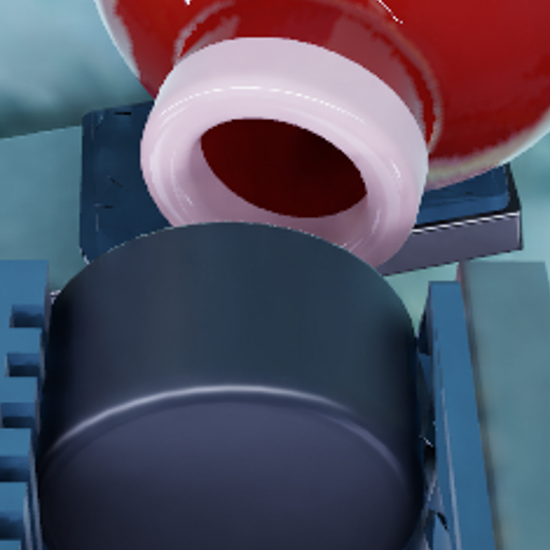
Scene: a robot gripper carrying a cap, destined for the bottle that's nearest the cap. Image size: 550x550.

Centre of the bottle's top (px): (273, 192)
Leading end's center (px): (229, 354)
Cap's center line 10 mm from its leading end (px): (228, 468)
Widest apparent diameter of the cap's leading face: 375 px
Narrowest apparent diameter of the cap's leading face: 252 px
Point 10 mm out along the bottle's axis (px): (241, 291)
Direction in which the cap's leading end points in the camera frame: [-0.04, -0.68, 0.73]

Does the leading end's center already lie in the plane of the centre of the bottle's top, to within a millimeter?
No
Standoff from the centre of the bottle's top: 17.0 mm
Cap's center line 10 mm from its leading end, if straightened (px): (191, 472)
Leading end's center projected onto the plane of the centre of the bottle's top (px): (285, 179)

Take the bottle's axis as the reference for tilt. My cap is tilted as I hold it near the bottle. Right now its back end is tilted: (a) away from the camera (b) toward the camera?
b

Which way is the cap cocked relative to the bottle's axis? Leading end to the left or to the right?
Left

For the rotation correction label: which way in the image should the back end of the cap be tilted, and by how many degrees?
Left, 13°

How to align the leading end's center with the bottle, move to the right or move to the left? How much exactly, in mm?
Left, 0.5 mm

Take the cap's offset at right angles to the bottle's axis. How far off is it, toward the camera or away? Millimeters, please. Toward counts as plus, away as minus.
+1.9 mm

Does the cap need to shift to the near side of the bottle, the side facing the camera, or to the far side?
far
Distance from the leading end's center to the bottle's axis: 1.9 mm
